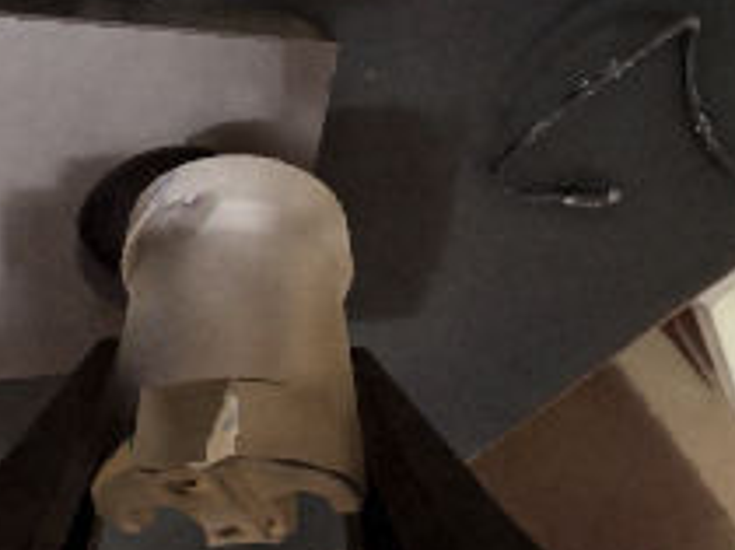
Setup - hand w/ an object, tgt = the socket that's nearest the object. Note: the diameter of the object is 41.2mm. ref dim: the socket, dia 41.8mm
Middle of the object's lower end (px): [238, 232]
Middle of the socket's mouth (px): [175, 235]
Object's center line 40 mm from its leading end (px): [232, 470]
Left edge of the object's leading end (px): [133, 244]
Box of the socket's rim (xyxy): [73, 145, 268, 316]
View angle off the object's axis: 50 degrees
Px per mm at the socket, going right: 4.8
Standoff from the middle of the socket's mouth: 12.8 mm
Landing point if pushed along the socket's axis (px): [223, 199]
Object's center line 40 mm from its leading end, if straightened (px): [315, 410]
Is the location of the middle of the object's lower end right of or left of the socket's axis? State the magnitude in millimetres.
Right, 11.9 mm
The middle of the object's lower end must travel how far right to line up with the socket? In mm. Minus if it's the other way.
-11.9
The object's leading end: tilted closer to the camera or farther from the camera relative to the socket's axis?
Closer
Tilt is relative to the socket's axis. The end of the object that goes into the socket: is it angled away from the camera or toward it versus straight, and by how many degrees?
Toward the camera, 13°
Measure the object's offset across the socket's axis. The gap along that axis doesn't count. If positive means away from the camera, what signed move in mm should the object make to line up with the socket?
+4.5 mm
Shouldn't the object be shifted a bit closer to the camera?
No
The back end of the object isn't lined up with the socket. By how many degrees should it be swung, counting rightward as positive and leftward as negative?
+18°
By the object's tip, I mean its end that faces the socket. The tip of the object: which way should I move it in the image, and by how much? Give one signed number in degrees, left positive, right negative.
18°
